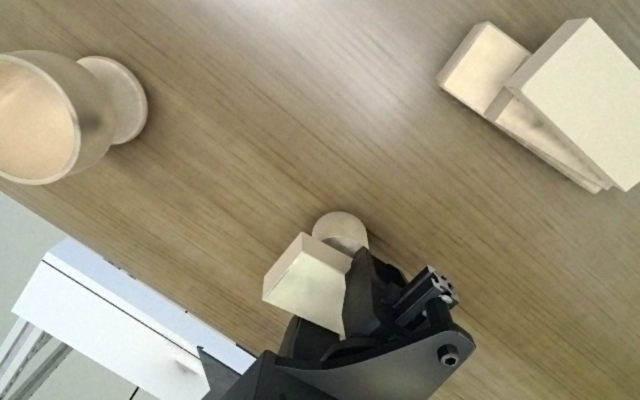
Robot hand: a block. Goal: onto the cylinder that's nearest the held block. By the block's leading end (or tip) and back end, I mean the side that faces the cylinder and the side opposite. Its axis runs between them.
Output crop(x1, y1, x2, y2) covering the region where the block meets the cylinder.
crop(170, 140, 430, 400)
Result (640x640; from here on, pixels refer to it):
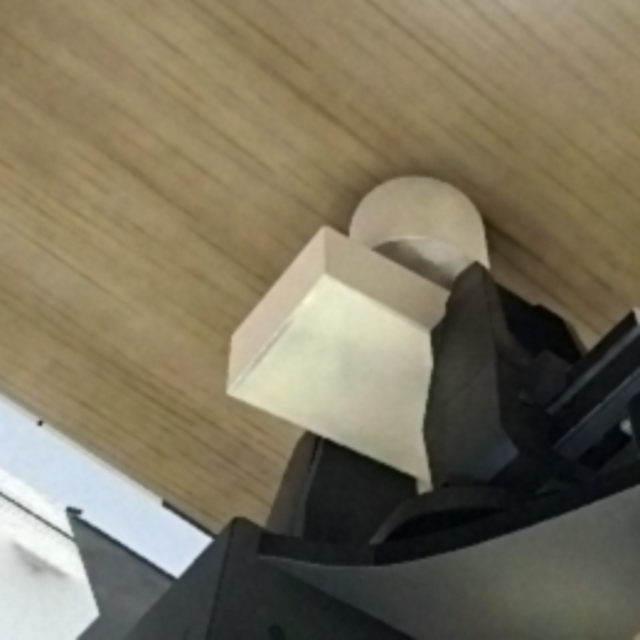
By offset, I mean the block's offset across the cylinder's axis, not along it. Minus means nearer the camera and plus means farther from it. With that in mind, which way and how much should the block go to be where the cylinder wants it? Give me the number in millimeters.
-5 mm
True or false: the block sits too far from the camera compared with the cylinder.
True
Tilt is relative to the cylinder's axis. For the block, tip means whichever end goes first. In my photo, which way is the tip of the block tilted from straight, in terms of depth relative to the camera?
Toward the camera
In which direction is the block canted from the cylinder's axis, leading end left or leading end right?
Left
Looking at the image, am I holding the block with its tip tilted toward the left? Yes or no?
Yes
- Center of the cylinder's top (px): [416, 306]
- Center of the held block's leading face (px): [414, 351]
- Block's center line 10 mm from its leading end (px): [420, 390]
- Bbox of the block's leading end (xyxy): [230, 222, 590, 458]
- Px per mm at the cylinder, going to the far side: 4.6
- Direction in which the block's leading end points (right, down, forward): [-0.05, -0.51, 0.86]
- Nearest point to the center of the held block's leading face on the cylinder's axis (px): [416, 326]
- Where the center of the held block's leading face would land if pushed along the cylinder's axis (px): [415, 331]
